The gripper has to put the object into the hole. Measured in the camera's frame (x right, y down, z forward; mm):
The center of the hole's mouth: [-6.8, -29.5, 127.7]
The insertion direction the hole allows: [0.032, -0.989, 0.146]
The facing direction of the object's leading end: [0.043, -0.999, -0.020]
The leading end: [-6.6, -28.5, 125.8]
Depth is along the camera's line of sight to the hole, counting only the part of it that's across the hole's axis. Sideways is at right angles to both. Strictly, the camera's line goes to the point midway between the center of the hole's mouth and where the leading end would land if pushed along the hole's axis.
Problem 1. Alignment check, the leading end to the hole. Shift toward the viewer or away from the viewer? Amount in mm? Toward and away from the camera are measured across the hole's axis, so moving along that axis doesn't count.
away, 2 mm
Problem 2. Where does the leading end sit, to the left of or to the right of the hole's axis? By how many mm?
0 mm
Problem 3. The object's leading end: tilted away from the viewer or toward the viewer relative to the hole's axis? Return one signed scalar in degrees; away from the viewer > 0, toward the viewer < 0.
-10
